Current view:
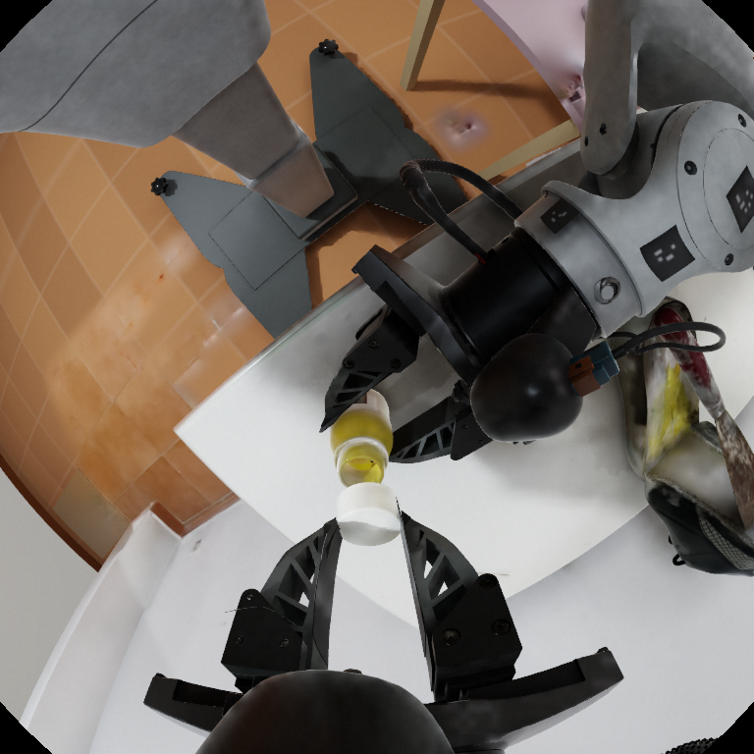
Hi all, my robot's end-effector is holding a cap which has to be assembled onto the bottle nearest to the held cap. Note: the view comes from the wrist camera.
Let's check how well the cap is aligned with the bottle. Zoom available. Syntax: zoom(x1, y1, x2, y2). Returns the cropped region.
zoom(330, 420, 440, 530)
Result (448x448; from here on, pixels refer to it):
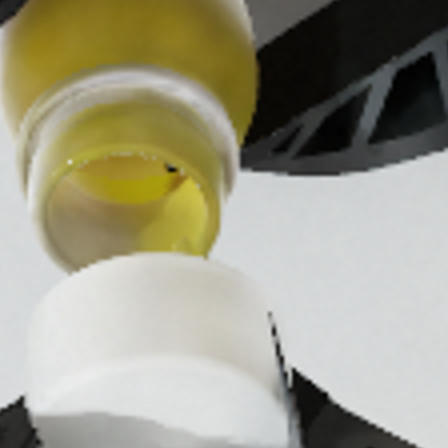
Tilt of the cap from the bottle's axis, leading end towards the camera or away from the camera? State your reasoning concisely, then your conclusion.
Leading end at (157, 338)
10 mm back along its center line: (159, 401)
If it were straight, that would be at (158, 393)
The difference has a component of 8.2 px away from the camera
At about 5.99 px/mm, that's 8.2 / 5.99 = 1.4 mm
Its rear end leans asin(1.4 / 10) = 8° that way, so its leading end points towards the camera
Final answer: towards
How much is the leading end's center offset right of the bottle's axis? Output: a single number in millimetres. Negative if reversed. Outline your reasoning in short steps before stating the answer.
Leading end at (157, 338), bottle at (132, 227)
Gap along the axis ≈ 22.9 mm
Pushed straight on, it lands at (154, 227)
Its miss has a component of 21.8 px right
Scale that way ≈ 7.38 px/mm
Offset = 21.8 / 7.38 = 3.0 mm
Final answer: 3.0
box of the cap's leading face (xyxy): [29, 251, 285, 413]
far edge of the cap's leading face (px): (157, 414)
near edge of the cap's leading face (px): (156, 250)
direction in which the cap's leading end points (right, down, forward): [-0.04, -0.48, 0.88]
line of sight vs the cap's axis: 50 deg
